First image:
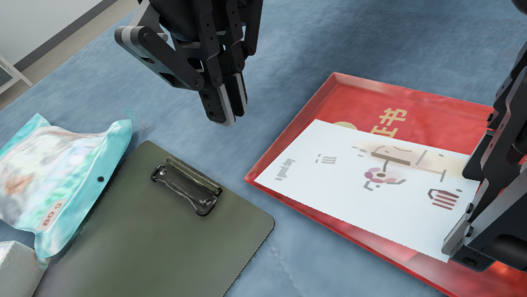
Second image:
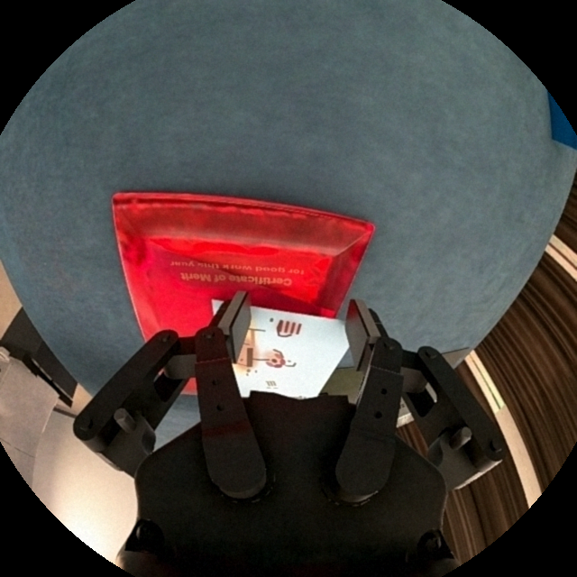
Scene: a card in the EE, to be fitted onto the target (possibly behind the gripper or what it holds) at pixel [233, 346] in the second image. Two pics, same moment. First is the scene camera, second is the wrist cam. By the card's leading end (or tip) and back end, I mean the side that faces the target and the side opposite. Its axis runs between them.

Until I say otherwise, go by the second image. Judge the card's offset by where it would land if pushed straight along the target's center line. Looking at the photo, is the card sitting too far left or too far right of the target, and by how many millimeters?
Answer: Too far right, 35 mm
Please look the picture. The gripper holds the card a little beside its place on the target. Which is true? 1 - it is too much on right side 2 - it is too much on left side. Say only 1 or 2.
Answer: 1
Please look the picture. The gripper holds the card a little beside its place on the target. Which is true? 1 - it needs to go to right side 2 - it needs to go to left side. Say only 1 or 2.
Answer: 2
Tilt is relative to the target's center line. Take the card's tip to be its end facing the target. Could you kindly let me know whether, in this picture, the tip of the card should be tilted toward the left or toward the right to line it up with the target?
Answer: The tip should be tilted toward the left.
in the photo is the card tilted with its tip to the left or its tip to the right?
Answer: right
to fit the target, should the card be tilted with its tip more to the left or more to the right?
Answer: left
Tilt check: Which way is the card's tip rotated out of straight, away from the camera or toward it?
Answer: The tip is rotated 3° toward the camera.
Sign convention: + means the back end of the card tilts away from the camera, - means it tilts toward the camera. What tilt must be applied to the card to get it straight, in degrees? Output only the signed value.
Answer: -3
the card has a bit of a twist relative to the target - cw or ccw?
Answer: ccw
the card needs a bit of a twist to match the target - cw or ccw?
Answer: cw
